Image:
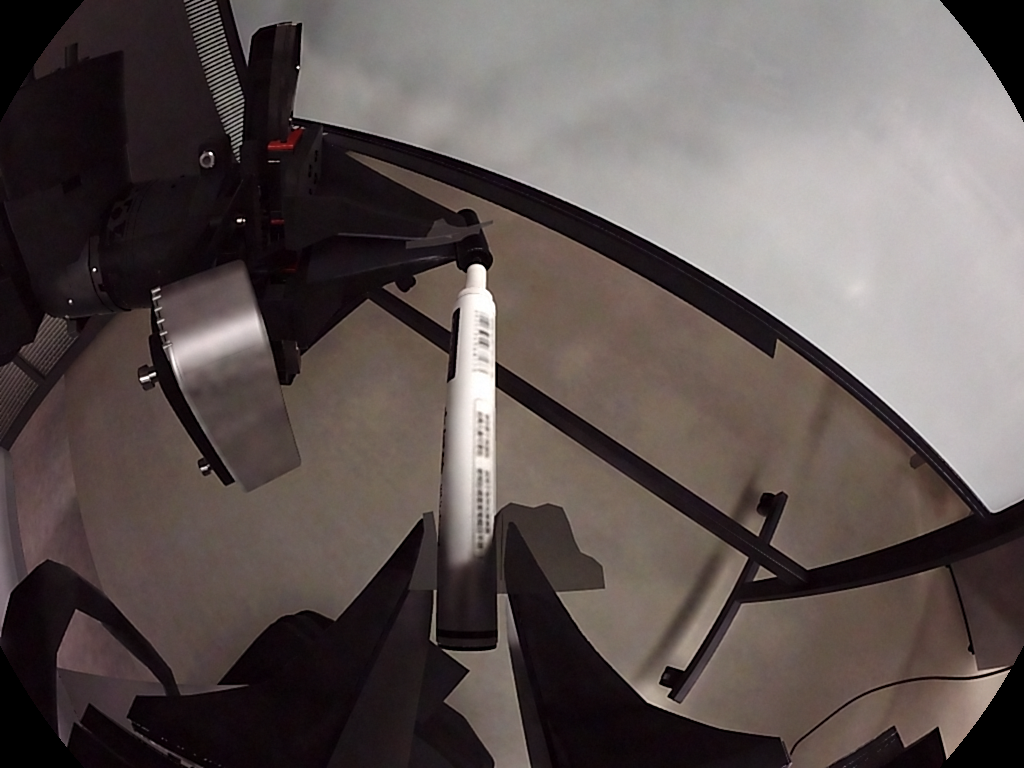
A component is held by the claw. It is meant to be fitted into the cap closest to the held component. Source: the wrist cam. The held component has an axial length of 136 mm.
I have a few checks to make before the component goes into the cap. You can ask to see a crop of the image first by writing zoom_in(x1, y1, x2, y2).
zoom_in(420, 210, 520, 310)
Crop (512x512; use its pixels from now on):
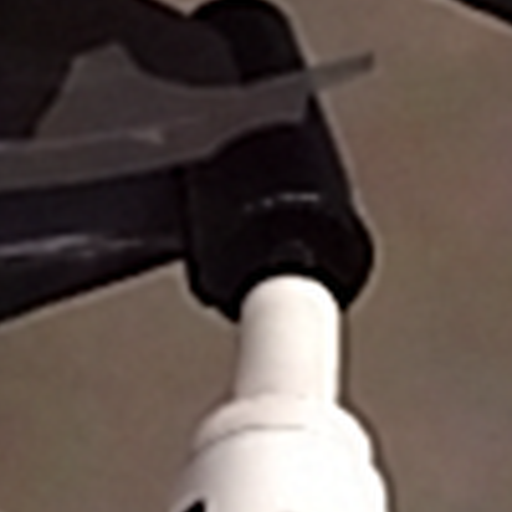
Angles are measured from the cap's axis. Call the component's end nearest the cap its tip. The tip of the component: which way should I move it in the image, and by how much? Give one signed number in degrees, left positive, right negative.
11°
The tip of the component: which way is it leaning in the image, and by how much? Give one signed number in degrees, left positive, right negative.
-11°
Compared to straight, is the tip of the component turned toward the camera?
Yes
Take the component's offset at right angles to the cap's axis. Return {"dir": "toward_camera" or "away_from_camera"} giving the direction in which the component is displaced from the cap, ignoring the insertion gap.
{"dir": "toward_camera"}
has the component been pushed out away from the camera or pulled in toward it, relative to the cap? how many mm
pulled in toward the camera, 4.3 mm
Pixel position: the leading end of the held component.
(292, 245)
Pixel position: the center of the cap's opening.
(287, 266)
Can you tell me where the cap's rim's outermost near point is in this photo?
(273, 210)
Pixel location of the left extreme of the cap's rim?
(217, 284)
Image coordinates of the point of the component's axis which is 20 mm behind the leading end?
(282, 427)
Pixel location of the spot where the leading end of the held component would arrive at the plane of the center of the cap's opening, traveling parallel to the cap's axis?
(287, 223)
